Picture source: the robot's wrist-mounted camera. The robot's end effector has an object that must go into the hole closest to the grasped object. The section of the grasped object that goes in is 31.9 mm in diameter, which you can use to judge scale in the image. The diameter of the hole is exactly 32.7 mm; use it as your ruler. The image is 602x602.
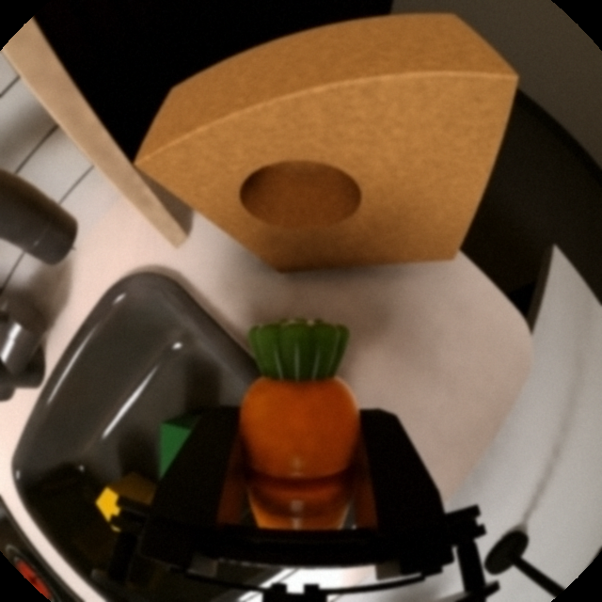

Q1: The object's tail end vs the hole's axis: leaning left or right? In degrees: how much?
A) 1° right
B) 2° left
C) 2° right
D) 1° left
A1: C
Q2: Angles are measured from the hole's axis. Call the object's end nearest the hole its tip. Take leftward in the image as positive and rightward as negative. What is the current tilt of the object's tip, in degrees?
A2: 2°
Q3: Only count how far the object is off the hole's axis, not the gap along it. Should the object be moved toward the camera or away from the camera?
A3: toward the camera
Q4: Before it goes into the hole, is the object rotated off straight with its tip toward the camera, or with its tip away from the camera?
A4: It's rotated with its tip toward the camera.
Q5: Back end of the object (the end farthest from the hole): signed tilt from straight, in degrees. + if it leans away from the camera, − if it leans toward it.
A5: 4°
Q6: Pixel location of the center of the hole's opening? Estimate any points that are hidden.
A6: (300, 200)
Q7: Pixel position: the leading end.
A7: (299, 316)
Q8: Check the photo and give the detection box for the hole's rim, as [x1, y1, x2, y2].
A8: [239, 160, 361, 229]
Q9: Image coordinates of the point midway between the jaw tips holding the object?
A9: (300, 422)
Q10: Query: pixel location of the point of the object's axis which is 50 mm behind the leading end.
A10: (299, 468)
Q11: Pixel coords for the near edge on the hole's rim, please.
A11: (301, 160)
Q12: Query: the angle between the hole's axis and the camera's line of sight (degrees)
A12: 56°
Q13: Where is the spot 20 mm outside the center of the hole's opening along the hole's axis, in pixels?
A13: (298, 269)
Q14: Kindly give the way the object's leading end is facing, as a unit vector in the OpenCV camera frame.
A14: [-0.01, -0.99, 0.16]
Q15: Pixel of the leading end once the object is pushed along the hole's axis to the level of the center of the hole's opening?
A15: (301, 235)
